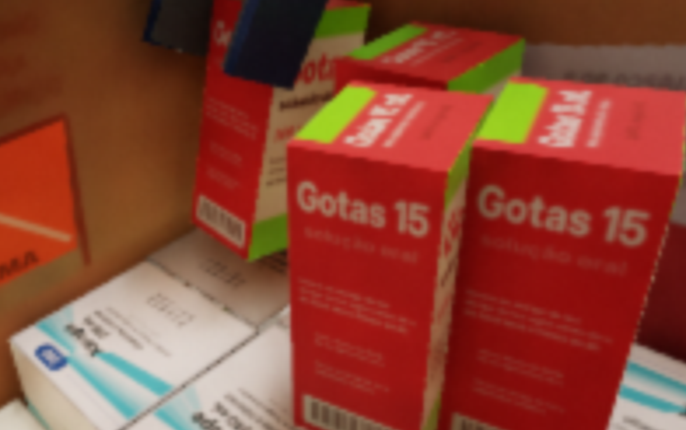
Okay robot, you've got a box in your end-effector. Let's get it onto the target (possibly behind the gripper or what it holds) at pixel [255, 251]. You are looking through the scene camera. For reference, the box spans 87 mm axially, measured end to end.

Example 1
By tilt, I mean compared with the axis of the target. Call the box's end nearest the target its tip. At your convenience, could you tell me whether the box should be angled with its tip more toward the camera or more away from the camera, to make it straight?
Away
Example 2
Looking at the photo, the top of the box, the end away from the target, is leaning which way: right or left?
right
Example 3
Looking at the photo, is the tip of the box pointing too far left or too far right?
It's pointing too far left.
